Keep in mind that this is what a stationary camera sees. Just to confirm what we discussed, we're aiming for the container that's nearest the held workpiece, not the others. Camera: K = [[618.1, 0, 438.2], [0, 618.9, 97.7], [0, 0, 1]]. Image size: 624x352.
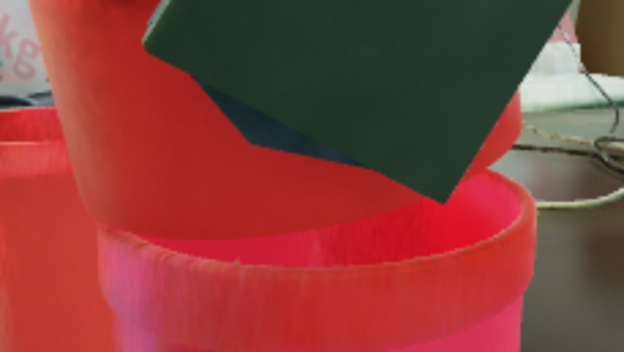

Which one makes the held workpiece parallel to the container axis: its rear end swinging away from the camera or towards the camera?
away

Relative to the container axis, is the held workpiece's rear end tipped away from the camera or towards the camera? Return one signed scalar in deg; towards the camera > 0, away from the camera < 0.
7.2

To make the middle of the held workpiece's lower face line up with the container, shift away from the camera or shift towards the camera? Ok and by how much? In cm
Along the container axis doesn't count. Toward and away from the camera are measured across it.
towards, 0.55 cm

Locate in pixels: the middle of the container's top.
(330, 188)

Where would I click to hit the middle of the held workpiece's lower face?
(313, 134)

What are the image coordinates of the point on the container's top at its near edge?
(333, 274)

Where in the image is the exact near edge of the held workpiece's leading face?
(314, 229)

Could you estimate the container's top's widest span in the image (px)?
437 px

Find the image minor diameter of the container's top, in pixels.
128 px

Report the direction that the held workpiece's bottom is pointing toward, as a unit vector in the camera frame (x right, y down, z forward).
[0.10, 0.95, 0.28]

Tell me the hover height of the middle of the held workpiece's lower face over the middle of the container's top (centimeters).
0.54 cm

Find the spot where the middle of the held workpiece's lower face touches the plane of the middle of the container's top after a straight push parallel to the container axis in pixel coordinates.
(313, 176)

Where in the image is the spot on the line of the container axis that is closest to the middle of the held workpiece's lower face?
(331, 143)

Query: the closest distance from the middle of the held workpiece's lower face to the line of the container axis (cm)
0.59 cm
